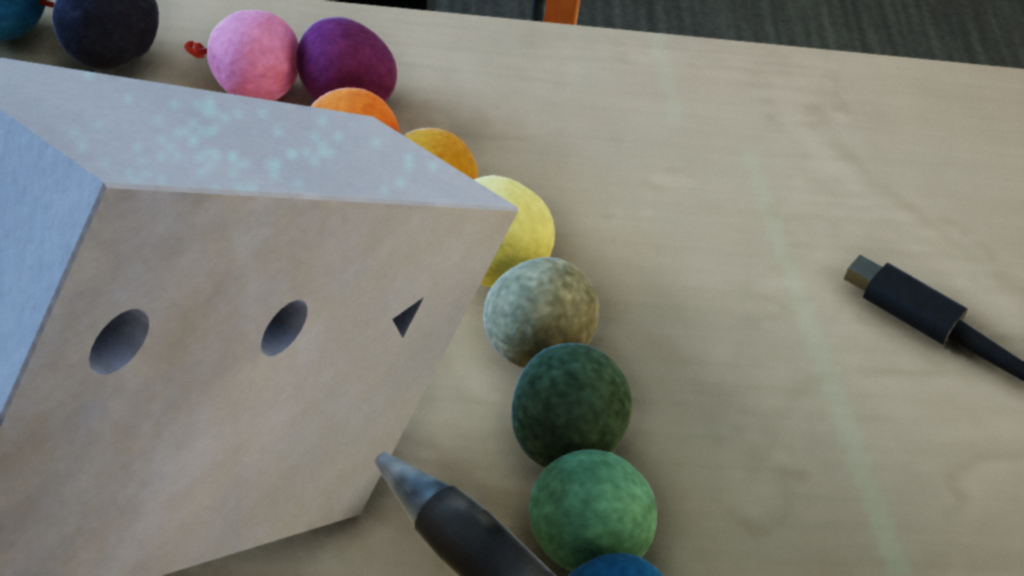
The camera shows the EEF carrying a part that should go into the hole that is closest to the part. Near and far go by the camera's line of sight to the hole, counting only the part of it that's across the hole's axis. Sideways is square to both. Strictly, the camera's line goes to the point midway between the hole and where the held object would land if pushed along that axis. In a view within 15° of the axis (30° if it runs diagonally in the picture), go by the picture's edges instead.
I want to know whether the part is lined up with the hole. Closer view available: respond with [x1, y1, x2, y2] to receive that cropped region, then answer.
[80, 46, 610, 576]
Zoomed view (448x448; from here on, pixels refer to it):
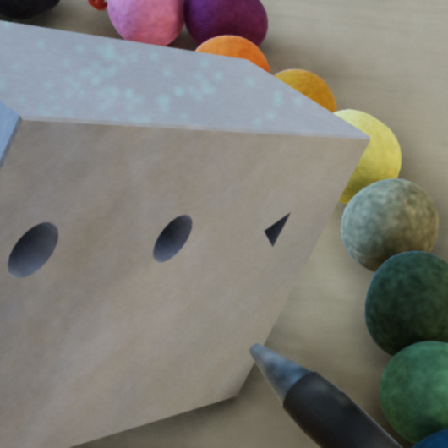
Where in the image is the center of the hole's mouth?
[172, 238]
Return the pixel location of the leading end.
[253, 347]
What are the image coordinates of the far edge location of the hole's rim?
[183, 246]
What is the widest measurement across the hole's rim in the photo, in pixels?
56 px
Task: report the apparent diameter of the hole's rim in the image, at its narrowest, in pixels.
26 px
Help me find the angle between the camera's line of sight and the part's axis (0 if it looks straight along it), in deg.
64 degrees
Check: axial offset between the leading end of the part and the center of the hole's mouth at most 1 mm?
no
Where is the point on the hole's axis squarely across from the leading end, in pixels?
[286, 319]
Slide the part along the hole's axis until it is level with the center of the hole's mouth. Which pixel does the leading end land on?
[138, 263]
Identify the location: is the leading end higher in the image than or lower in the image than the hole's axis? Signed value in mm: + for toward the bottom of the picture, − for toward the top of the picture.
7.9
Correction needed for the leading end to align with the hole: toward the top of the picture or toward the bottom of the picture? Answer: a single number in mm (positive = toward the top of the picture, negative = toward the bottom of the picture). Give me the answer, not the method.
7.9
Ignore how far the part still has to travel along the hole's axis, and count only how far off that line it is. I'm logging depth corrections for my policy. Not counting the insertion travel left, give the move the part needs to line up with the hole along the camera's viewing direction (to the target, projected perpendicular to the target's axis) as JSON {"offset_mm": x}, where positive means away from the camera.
{"offset_mm": 5.4}
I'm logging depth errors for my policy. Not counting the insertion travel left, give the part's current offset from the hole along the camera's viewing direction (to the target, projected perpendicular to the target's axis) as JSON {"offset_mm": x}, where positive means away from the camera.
{"offset_mm": -5.4}
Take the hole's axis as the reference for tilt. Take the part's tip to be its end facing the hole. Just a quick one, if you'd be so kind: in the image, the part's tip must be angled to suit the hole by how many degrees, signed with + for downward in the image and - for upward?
+5°
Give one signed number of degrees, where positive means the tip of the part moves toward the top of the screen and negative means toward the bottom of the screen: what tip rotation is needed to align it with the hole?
-5
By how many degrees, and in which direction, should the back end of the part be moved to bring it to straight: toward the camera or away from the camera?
5°, away from the camera
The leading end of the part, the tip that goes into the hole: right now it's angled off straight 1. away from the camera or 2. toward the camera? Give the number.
1
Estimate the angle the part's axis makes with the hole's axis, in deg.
7 degrees
